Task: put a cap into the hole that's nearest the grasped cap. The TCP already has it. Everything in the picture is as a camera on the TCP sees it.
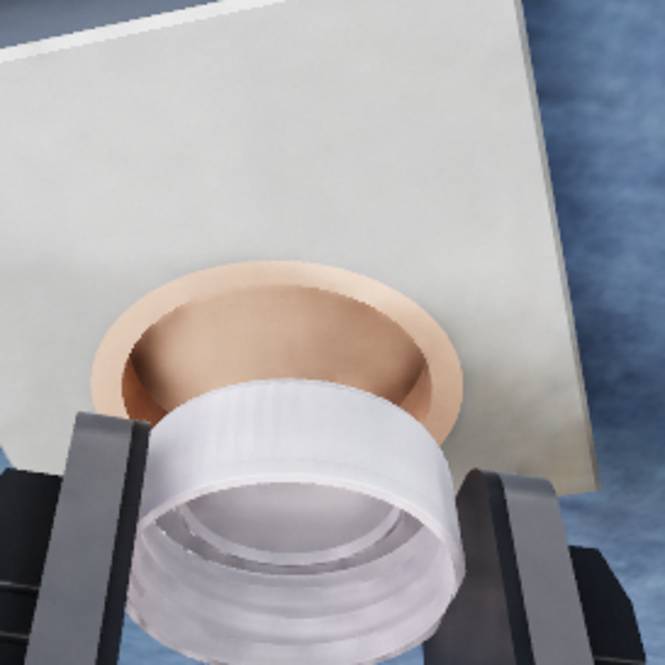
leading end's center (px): (290,479)
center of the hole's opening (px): (276,395)
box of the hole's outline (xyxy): [122, 284, 432, 491]
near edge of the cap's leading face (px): (292,371)
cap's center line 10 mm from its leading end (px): (288,570)
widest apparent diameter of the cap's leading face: 319 px
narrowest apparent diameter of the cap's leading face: 198 px
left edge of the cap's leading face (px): (130,476)
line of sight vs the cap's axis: 54°
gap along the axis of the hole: 18.1 mm
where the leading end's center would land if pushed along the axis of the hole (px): (291,343)
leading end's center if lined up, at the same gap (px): (274,532)
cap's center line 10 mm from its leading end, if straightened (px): (289,570)
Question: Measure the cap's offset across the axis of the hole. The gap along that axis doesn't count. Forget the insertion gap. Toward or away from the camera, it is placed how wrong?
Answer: Too much toward the camera
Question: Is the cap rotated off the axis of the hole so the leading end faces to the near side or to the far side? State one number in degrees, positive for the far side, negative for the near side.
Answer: 0
